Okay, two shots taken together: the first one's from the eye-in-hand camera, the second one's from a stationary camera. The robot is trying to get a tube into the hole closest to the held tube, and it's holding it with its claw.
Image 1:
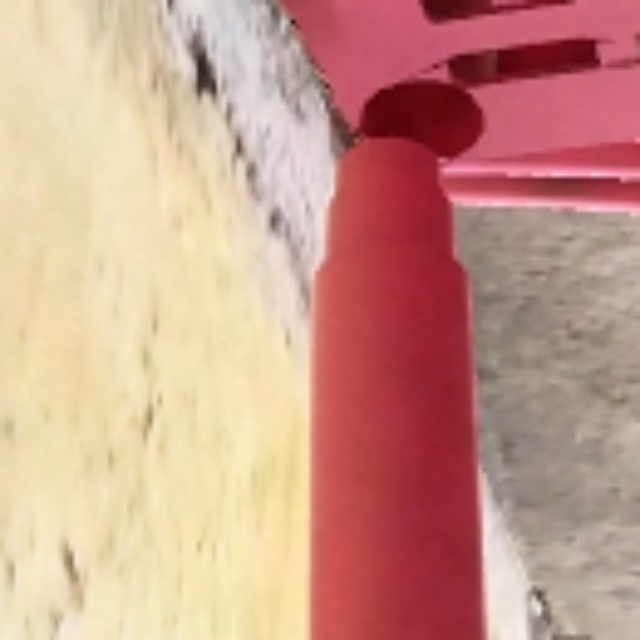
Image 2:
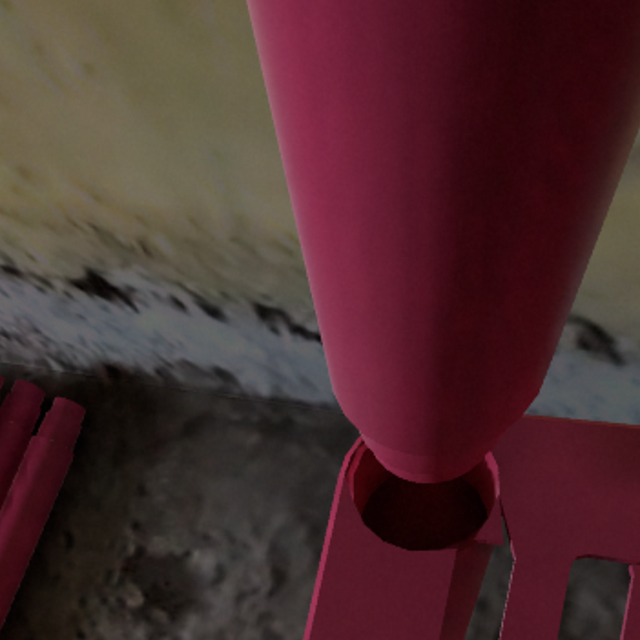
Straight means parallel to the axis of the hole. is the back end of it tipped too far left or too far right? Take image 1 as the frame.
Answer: right
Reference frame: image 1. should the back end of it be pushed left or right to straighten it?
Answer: left
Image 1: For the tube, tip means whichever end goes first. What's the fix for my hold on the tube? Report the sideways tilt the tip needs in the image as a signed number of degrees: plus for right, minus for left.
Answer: 3°
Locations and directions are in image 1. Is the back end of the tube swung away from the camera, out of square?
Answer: No
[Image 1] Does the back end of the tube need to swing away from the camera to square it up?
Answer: Yes
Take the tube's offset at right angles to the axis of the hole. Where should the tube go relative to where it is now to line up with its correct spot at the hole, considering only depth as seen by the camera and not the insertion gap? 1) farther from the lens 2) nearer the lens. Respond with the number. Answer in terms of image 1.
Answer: 2
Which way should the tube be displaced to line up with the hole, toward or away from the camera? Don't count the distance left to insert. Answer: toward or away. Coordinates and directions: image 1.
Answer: toward
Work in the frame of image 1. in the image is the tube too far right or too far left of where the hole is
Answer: too far left
